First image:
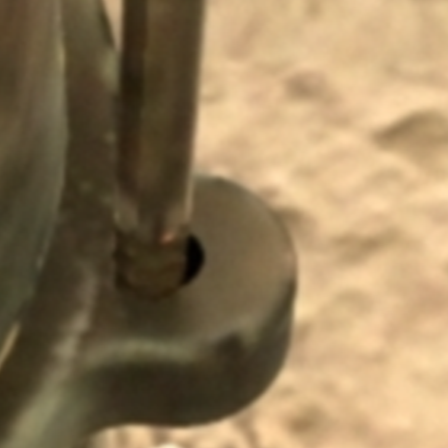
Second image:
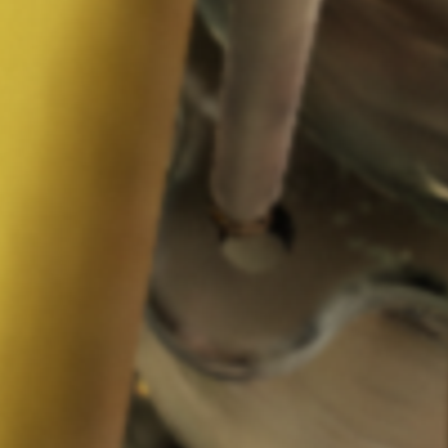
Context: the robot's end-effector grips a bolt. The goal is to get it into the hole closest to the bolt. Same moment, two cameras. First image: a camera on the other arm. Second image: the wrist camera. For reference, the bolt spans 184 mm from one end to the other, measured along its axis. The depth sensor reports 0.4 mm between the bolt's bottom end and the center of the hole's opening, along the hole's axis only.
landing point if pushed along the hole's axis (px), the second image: [241, 207]
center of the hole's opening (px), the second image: [256, 234]
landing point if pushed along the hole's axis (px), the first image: [147, 280]
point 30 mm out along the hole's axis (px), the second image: [270, 128]
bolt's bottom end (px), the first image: [147, 277]

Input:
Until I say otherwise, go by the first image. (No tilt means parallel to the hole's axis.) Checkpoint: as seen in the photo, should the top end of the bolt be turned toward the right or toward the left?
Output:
left

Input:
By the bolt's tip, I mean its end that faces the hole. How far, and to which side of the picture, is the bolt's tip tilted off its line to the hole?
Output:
2° to the left
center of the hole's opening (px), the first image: [164, 257]

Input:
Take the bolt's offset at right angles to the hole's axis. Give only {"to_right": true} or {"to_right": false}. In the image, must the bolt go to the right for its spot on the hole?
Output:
{"to_right": true}

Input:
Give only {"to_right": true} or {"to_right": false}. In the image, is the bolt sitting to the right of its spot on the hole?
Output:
{"to_right": false}

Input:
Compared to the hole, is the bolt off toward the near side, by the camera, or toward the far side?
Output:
Toward the near side, 2 mm.
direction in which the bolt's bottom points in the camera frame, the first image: [-0.01, 0.47, 0.88]

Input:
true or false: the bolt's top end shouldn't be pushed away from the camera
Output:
true

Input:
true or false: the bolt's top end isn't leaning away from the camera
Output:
false
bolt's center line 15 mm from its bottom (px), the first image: [156, 140]
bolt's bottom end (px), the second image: [241, 206]

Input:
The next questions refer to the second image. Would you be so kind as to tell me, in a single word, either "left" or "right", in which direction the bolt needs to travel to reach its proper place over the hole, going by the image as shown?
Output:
right

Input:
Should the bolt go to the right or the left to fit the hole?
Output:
It should go to the right.
